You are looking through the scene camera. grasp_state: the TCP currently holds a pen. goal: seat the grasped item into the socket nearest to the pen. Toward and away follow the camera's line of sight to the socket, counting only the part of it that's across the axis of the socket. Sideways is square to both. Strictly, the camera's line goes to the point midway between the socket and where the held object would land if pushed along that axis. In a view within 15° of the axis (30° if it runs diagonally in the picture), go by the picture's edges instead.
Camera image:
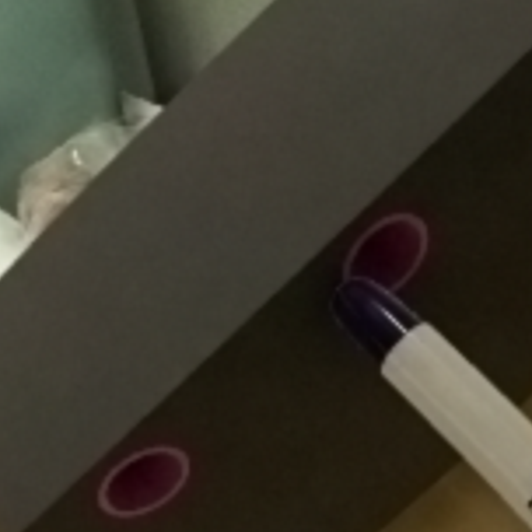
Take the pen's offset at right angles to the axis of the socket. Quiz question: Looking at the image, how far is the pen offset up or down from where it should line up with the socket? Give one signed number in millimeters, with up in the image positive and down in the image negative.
-8.6 mm
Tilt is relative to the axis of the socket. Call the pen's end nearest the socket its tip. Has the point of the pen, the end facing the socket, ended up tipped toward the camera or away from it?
Toward the camera
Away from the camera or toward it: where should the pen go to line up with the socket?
Away from it
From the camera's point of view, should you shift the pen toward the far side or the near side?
The far side
